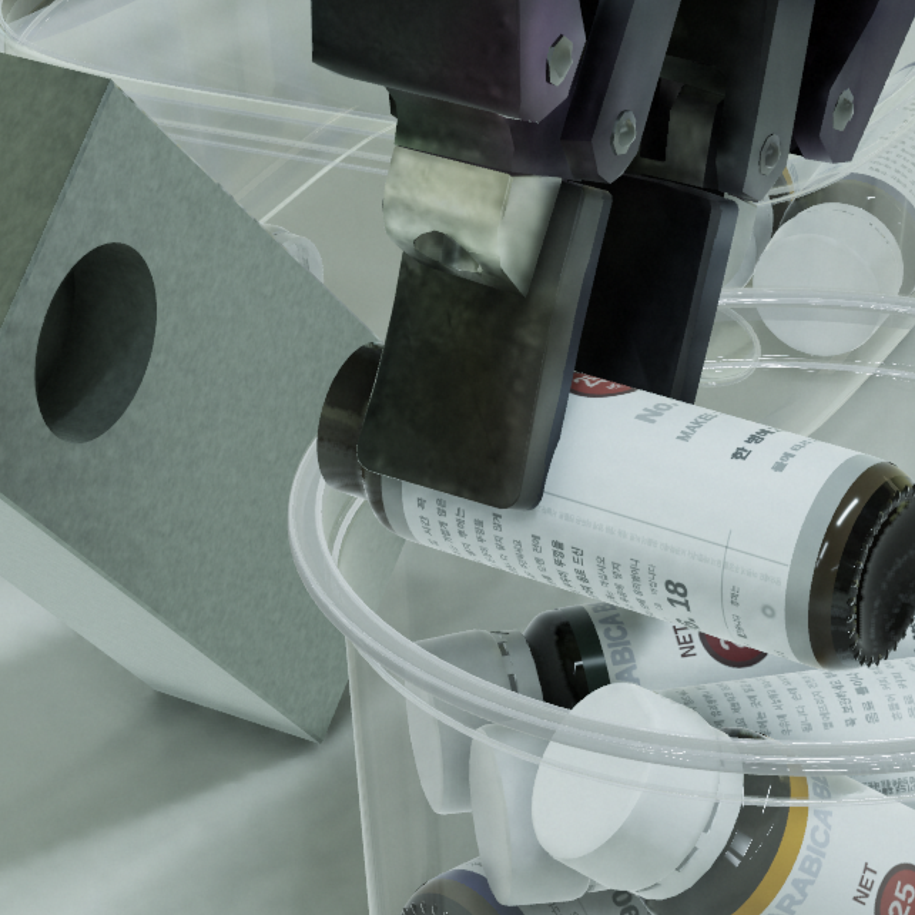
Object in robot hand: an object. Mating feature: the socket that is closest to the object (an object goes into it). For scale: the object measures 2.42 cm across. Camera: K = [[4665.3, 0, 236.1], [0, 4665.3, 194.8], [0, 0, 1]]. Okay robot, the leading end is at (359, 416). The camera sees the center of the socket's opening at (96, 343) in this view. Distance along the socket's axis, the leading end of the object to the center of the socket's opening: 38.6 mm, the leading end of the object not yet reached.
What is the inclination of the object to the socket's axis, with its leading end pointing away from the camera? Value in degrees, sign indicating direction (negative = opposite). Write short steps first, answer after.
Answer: Leading end at (359, 416)
50 mm back along its center line: (732, 528)
If it were straight, that would be at (734, 521)
The difference has a component of 0.6 px away from the camera
At about 3.81 px/mm, that's 0.6 / 3.81 = 0.2 mm
Its rear end leans asin(0.2 / 50) = 0° that way
Final answer: 0

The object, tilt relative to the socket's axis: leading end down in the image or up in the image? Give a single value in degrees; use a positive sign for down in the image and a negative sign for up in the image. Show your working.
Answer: Leading end at (359, 416)
50 mm back along its center line: (732, 528)
If it were straight, that would be at (734, 521)
The difference has a component of 7.4 px down in the image
At about 8.95 px/mm, that's 7.4 / 8.95 = 0.8 mm
Its rear end leans asin(0.8 / 50) = 1° that way, so its leading end points up in the image
Final answer: -1

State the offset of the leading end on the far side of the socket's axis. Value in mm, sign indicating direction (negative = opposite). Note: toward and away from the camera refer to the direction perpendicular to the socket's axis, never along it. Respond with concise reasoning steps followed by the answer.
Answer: Leading end at (359, 416), socket at (96, 343)
Gap along the axis ≈ 38.6 mm
Pushed straight in, it lands at (94, 342)
Its miss has a component of 2.3 px toward the camera
Scale that way ≈ 4.48 px/mm
Offset = 2.3 / 4.48 = 0.5 mm
Final answer: -0.5

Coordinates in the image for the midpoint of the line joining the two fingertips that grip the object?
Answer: (508, 490)

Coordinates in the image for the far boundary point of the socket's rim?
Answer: (150, 358)

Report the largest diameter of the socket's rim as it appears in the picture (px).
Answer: 206 px

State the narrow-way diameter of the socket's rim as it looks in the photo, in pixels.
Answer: 112 px

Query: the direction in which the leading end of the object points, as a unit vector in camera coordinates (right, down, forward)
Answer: [-0.82, -0.23, 0.53]
